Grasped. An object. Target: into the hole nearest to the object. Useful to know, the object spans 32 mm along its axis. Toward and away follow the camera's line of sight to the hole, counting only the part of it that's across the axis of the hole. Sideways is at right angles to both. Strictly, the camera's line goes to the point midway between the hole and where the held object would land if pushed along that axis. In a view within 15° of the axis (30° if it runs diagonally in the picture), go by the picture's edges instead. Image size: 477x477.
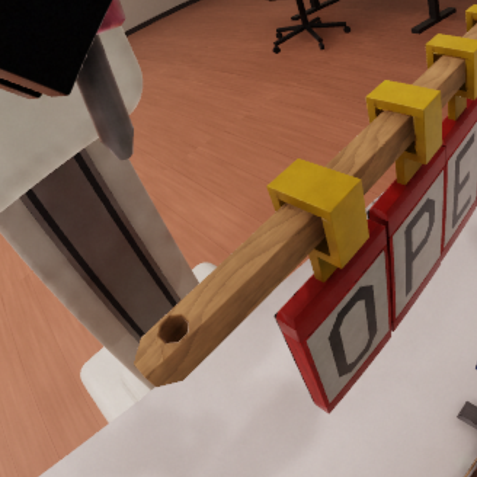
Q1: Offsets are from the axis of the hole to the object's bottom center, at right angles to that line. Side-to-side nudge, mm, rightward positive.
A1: -9.2 mm

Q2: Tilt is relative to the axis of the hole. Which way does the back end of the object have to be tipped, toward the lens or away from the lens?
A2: Toward the lens

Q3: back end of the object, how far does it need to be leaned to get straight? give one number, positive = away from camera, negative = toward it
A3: -8°

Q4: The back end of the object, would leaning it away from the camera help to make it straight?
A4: No

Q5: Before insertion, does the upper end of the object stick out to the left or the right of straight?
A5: right

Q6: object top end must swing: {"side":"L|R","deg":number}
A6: {"side":"L","deg":7}

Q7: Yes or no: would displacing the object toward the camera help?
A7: Yes
